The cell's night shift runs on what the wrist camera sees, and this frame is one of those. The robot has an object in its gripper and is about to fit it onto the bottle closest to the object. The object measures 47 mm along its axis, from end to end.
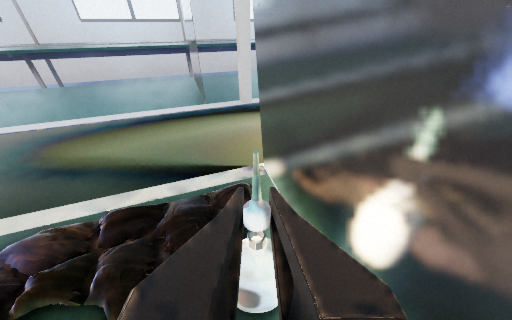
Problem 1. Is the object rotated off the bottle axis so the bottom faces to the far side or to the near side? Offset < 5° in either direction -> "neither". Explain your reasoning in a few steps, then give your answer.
Bottom at [256, 220]
30 mm back along its center line: [256, 181]
If it were straight, that would be at [256, 180]
The difference has a component of 0.1 px to the near side
At about 1.31 px/mm, that's 0.1 / 1.31 = 0.1 mm
Its top leans asin(0.1 / 30) = 0° that way
Final answer: neither
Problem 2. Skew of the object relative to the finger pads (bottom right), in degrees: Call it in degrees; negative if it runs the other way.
1
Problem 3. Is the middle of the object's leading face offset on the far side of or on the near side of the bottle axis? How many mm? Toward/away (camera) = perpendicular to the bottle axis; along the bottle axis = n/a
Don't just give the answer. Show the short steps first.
Bottom at [256, 220], bottle at [256, 234]
Gap along the axis ≈ 17.4 mm
Pushed straight on, it lands at [257, 238]
Its miss has a component of 3.7 px to the near side
Scale that way ≈ 1.39 px/mm
Offset = 3.7 / 1.39 = 2.7 mm
Final answer: Near side, 2.7 mm
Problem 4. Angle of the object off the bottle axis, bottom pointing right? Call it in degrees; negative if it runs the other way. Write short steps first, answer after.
Bottom at [256, 220]
30 mm back along its center line: [256, 181]
If it were straight, that would be at [256, 180]
The difference has a component of 0.4 px left
At about 2.01 px/mm, that's 0.4 / 2.01 = 0.2 mm
Its top leans asin(0.2 / 30) = 0° that way
Final answer: 0
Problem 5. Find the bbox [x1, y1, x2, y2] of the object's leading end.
[242, 209, 270, 232]
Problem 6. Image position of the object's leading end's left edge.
[242, 220]
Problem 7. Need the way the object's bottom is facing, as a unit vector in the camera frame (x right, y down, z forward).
[0.01, 0.83, 0.56]
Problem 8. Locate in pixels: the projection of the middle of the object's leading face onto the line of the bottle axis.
[256, 216]
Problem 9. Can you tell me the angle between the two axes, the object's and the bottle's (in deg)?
0°
